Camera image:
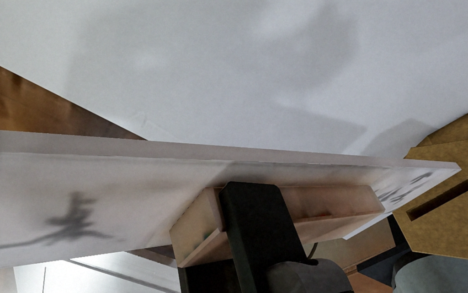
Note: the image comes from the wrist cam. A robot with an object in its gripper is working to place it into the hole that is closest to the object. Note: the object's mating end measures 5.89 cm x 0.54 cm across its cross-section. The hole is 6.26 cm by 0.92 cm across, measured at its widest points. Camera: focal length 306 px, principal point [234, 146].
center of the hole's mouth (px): [443, 197]
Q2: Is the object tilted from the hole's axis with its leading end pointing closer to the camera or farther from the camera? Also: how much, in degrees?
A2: farther, 10°
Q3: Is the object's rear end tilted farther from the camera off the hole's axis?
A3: no
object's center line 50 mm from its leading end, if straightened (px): [373, 177]
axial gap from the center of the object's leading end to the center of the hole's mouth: 33 mm
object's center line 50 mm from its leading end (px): [384, 191]
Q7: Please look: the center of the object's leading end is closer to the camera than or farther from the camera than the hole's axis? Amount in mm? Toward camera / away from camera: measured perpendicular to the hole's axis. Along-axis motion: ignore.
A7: closer, 2 mm
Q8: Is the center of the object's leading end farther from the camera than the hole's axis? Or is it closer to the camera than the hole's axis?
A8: closer
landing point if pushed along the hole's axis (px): [446, 197]
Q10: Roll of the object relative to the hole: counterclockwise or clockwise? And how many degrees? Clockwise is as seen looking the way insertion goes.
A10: counterclockwise, 1°
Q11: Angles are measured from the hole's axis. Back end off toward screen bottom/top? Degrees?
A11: Toward screen bottom, 8°
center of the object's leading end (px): [420, 190]
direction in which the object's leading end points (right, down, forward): [0.80, 0.06, 0.60]
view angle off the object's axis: 22°
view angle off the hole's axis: 28°
